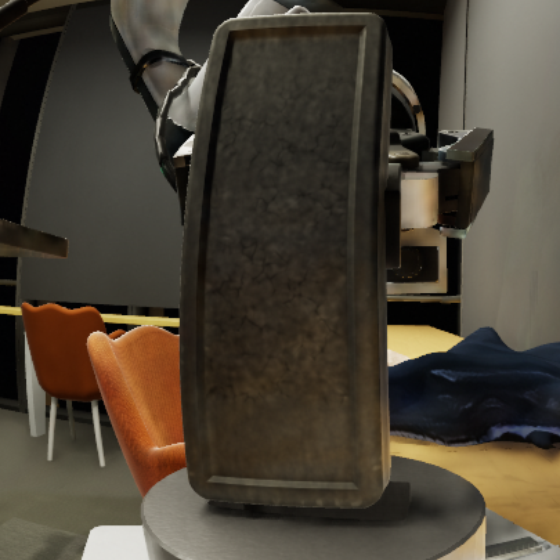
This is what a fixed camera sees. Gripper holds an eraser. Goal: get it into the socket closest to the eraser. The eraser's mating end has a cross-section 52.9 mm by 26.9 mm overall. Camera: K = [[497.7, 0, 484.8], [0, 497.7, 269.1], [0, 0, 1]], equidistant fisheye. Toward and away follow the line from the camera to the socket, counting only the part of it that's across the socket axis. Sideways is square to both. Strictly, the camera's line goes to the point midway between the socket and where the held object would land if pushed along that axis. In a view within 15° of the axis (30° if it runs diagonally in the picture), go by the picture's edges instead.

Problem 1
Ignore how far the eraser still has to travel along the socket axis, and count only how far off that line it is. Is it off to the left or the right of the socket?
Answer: left
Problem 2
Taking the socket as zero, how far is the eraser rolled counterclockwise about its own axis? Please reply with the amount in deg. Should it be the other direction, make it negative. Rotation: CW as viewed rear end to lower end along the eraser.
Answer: +1
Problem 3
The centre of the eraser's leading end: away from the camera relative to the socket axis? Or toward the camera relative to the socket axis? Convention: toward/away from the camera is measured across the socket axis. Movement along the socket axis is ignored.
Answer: Toward
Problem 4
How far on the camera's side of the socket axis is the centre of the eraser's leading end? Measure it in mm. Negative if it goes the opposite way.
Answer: +3.9
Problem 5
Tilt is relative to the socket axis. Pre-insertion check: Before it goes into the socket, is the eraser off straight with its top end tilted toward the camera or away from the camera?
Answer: Its top end is tilted 2° away from the camera.
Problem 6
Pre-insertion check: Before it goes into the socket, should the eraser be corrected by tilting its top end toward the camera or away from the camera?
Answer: Its top end should be tilted 2° toward the camera.
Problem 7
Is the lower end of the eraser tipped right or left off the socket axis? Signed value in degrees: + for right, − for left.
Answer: +1
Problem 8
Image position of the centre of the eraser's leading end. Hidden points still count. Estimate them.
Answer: (294, 494)
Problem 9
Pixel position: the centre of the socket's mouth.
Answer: (312, 495)
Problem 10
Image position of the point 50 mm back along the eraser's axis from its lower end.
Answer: (286, 306)
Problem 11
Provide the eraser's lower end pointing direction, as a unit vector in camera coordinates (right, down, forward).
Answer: [0.02, 0.99, -0.11]
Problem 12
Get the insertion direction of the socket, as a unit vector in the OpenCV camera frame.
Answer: [-0.01, 1.00, -0.08]
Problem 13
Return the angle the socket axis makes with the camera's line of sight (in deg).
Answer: 68 degrees
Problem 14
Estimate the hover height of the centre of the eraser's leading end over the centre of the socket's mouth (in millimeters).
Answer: 2.1 mm
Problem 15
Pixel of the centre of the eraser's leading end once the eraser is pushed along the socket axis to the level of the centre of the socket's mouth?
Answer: (295, 501)
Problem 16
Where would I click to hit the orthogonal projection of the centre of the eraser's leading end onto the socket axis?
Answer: (311, 488)
